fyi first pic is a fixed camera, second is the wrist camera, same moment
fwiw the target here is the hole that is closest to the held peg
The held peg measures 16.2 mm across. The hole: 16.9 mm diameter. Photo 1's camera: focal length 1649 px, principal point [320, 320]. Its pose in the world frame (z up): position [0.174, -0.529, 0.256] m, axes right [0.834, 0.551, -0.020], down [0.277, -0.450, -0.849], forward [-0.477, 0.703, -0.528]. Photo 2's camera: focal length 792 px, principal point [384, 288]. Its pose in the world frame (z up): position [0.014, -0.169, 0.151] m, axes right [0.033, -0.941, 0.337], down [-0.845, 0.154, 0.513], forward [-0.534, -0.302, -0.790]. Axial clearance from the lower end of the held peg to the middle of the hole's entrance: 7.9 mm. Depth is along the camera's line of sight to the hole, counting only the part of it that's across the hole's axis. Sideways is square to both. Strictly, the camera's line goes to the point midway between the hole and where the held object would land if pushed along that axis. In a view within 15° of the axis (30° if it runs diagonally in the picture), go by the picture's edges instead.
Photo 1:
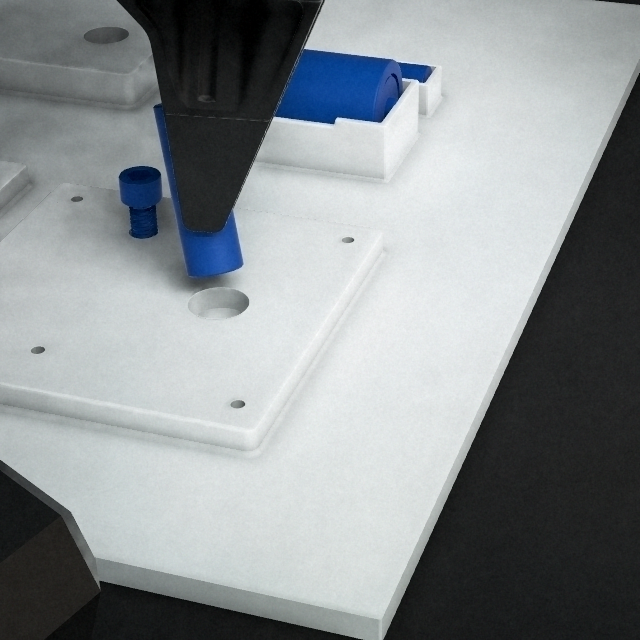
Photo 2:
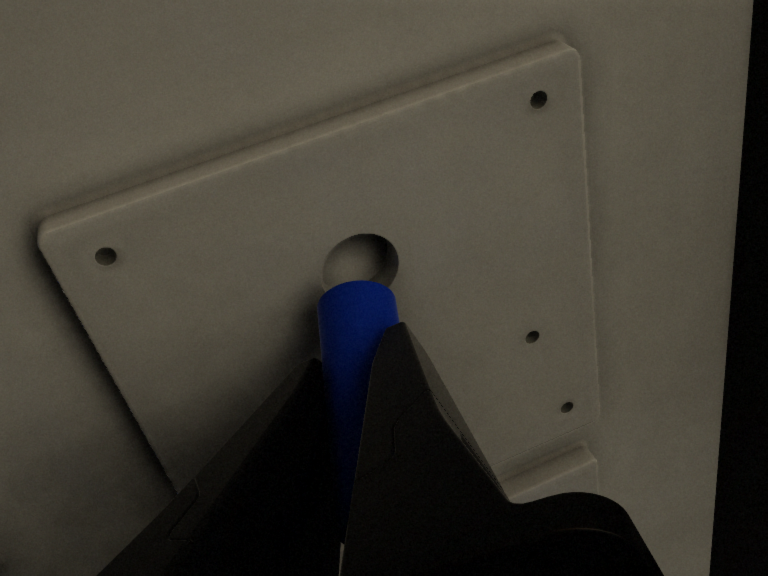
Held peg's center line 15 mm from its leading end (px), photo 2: [364, 365]
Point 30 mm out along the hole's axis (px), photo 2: [411, 351]

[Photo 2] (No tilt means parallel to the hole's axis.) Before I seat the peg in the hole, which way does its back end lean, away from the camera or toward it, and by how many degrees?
Away from the camera, by 12 degrees.

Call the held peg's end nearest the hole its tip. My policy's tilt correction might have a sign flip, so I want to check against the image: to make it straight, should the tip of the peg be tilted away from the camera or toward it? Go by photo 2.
The tip should be tilted away from the camera.
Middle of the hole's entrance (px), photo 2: [360, 270]
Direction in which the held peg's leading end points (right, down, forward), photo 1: [0.18, 0.96, 0.20]
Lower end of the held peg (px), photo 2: [356, 303]
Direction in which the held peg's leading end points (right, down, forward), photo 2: [-0.12, -0.78, 0.62]

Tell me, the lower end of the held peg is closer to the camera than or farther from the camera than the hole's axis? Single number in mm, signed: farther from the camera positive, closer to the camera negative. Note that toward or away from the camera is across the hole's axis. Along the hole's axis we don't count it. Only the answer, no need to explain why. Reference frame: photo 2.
+1

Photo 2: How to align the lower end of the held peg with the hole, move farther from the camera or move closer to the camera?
Closer

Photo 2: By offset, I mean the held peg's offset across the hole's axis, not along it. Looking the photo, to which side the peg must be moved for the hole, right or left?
Right
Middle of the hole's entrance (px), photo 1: [218, 302]

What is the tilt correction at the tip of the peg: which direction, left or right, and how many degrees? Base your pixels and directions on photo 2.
Left, 18°
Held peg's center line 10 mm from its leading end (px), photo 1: [209, 236]
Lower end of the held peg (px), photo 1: [215, 270]
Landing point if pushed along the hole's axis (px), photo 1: [217, 294]
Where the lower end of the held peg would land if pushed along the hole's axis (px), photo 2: [344, 284]

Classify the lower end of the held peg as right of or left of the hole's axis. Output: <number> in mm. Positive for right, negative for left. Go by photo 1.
0
